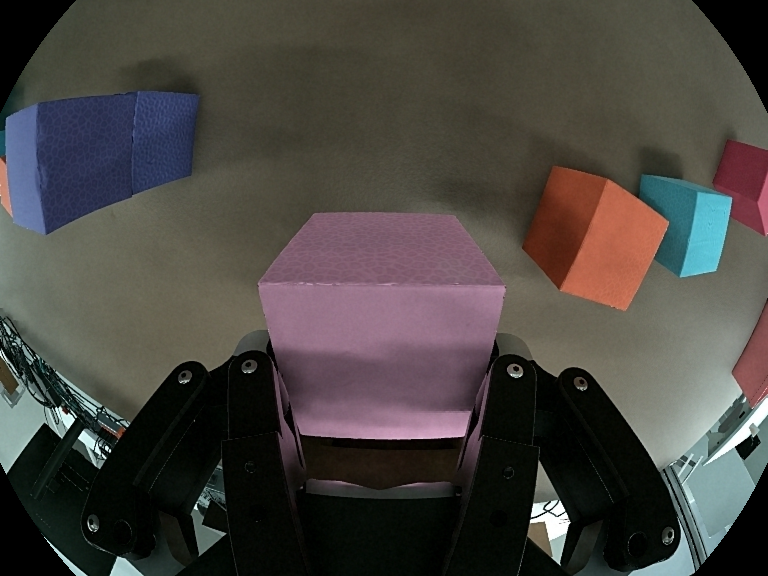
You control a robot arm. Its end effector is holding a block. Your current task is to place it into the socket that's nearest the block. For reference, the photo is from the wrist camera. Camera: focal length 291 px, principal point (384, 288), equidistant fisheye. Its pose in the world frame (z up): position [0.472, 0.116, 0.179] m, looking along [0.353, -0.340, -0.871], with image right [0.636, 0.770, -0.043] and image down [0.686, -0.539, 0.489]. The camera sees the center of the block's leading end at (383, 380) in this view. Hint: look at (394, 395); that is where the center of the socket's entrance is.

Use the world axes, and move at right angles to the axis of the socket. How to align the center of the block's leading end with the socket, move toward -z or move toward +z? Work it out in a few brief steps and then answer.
Move to the right ≈ 4.9 mm, along [0.63, 0.77, -0.02]
Move away from the viewer ≈ 6.1 mm, along [-0.01, -0.02, -1.00]
z: 4.9 × -0.02 + 6.1 × -1.0 = -6.2 mm
Answer: -z
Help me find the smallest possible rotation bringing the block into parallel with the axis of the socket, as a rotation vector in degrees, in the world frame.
[-1, -1, 1]
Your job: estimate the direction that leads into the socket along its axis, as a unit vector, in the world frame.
[0.78, -0.63, 0.00]
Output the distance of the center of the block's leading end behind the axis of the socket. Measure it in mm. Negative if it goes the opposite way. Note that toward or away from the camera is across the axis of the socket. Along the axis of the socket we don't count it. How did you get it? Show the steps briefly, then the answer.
Leading end at (383, 380), socket at (394, 395)
Gap along the axis ≈ 17.2 mm
Pushed straight in, it lands at (383, 405)
Its miss has a component of 9.9 px toward the viewer
Scale that way ≈ 1.62 px/mm
Offset = 9.9 / 1.62 = 6.1 mm
Answer: -6.1
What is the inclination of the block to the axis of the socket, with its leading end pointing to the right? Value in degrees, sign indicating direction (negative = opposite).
-1
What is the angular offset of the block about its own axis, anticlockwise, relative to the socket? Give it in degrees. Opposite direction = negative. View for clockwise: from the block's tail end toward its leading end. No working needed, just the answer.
2
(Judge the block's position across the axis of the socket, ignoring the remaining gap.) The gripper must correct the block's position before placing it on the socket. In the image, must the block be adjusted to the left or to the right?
To the right
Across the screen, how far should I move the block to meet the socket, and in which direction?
4.9 mm to the right
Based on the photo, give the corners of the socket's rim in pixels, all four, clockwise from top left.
(341, 351), (449, 353), (465, 448), (319, 445)
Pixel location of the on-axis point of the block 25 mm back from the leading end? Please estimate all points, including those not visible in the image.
(384, 336)
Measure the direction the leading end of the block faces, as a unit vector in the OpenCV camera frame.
[-0.01, 0.86, 0.51]
